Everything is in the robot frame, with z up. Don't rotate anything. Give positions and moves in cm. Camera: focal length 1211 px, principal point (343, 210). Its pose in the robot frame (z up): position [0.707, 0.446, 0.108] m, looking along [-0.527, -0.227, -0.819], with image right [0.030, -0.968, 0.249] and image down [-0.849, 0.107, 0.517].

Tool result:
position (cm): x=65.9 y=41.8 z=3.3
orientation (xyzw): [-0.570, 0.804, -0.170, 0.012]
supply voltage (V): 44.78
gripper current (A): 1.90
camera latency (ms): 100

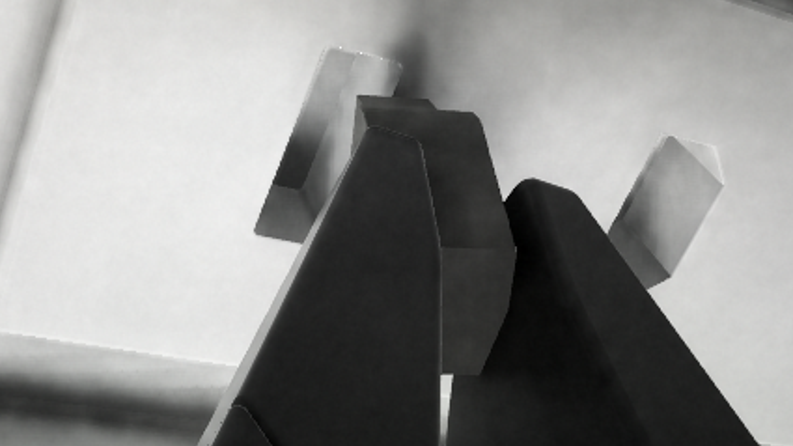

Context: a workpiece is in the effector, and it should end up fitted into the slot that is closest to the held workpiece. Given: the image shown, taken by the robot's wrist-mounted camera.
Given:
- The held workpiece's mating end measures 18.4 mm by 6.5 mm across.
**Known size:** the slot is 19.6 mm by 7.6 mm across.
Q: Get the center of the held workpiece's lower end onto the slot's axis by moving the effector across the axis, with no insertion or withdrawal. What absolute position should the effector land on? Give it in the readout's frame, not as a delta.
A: x=66.2 y=42.2 z=3.3
